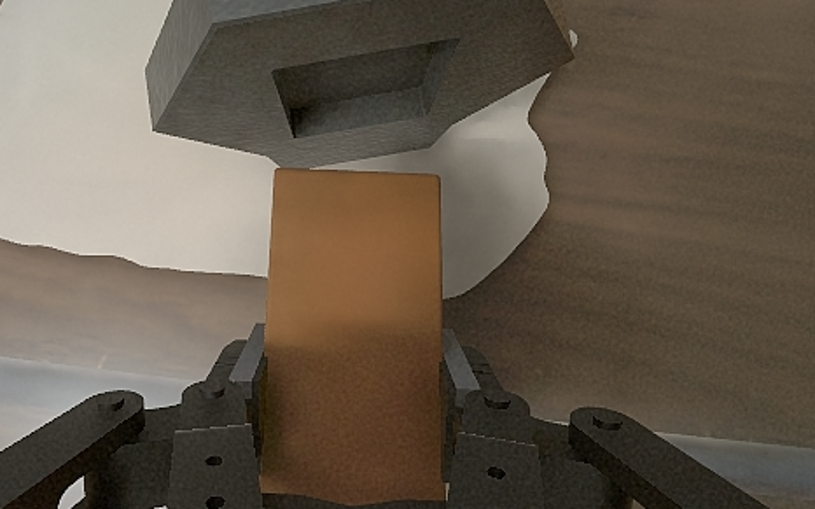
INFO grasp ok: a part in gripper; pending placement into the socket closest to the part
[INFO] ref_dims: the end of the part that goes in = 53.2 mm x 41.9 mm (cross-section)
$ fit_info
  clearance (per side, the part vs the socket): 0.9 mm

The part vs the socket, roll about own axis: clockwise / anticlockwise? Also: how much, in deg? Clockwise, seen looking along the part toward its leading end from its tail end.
0°
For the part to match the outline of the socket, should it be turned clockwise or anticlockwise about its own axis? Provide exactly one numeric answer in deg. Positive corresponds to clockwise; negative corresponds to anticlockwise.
0
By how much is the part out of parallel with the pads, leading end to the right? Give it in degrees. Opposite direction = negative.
2
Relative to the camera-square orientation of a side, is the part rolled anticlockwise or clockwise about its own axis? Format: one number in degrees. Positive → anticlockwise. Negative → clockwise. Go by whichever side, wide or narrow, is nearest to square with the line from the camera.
0
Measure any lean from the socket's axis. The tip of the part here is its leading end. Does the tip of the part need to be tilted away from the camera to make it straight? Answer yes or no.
no
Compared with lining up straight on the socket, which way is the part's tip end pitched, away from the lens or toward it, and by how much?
Away from the lens, 7°
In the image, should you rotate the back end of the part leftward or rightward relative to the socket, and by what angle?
Rightward, 12°
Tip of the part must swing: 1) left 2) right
1
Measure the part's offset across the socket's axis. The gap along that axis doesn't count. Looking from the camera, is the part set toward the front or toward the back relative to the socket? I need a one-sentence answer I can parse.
It is set toward the back.
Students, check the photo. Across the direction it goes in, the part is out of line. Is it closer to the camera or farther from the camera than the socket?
Farther
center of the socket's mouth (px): (362, 97)
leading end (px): (355, 199)
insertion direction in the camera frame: [-0.16, -0.98, 0.13]
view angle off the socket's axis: 70°
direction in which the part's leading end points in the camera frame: [0.06, -0.97, 0.24]
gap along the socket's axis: 25.2 mm
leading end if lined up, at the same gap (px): (378, 185)
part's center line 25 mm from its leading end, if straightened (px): (370, 283)
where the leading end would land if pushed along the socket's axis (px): (341, 117)
